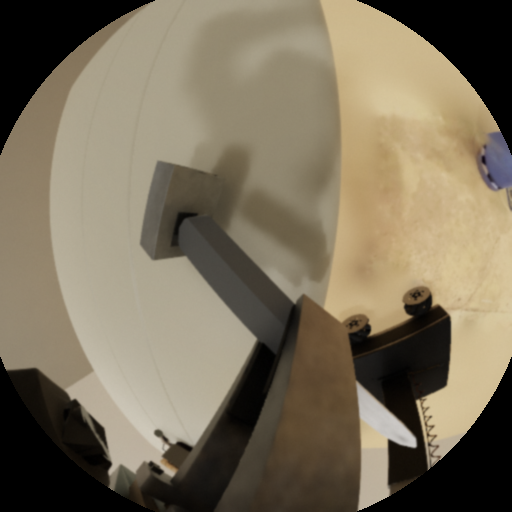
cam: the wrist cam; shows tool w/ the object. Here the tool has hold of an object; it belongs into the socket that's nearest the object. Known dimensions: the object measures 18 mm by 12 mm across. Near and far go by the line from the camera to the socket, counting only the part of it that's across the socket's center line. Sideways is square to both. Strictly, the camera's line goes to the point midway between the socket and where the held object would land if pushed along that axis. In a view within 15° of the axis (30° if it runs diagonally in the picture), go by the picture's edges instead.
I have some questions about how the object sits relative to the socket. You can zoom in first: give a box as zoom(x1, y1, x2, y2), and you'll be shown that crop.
zoom(140, 160, 330, 350)
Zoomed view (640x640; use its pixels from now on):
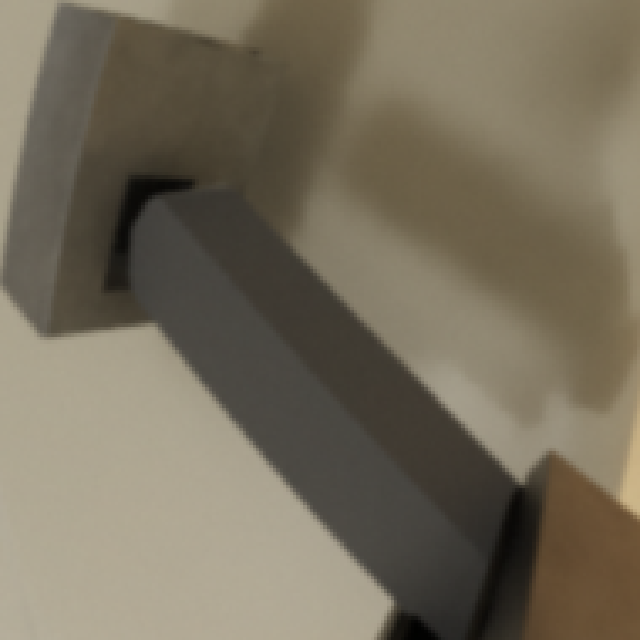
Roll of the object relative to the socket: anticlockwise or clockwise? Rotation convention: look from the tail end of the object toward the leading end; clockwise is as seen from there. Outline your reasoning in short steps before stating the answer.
Across its leading end, its midline runs from (130, 230) to (198, 216)
Matched to the socket, that would run from (133, 224) to (195, 222)
So it's rolled about 11° anticlockwise
Answer: anticlockwise
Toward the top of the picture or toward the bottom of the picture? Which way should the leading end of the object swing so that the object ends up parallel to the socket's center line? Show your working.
Leading end at (165, 223)
50 mm back along its center line: (399, 485)
If it were straight, that would be at (441, 412)
The difference has a component of 87.3 px toward the bottom of the picture
At about 8.95 px/mm, that's 87.3 / 8.95 = 9.8 mm
Its tail end leans asin(9.8 / 50) = 11° that way, so its leading end points toward the top of the picture
Answer: down
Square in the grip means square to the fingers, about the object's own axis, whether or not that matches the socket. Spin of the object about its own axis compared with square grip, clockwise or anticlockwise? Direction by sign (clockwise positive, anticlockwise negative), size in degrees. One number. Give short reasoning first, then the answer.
Across its leading end, its midline runs from (130, 230) to (198, 216)
Square in the fingers, that would run from (133, 224) to (195, 222)
So it's rolled about 11° anticlockwise
Answer: -11
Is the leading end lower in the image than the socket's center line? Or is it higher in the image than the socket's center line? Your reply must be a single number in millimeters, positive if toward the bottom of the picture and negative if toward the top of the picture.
-2.9
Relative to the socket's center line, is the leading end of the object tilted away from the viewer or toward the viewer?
toward
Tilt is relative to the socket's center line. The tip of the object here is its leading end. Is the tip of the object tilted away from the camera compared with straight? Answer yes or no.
no
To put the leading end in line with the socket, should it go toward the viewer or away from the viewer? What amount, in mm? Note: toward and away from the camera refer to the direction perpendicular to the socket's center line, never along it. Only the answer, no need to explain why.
away, 2.5 mm
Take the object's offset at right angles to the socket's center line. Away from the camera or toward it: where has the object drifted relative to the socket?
Toward it
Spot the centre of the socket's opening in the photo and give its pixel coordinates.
(148, 234)
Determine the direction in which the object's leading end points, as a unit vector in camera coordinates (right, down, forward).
[-0.68, -0.67, 0.30]
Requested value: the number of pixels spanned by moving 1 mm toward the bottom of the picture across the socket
6.5
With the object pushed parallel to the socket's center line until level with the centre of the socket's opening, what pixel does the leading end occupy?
(150, 212)
